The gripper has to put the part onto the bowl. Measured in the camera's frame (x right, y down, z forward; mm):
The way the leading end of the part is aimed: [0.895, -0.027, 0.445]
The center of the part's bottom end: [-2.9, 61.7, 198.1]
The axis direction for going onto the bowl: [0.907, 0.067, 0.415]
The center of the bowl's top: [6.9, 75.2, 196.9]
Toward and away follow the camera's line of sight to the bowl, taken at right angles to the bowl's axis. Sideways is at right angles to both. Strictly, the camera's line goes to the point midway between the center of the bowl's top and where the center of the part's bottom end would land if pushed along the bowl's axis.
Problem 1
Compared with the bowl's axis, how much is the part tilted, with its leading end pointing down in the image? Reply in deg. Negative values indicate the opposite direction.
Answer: -6
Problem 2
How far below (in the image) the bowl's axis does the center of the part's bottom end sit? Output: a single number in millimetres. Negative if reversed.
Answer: -13.9
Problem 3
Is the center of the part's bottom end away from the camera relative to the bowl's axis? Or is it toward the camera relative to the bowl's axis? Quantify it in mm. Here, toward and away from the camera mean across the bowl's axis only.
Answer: 0.6 mm away
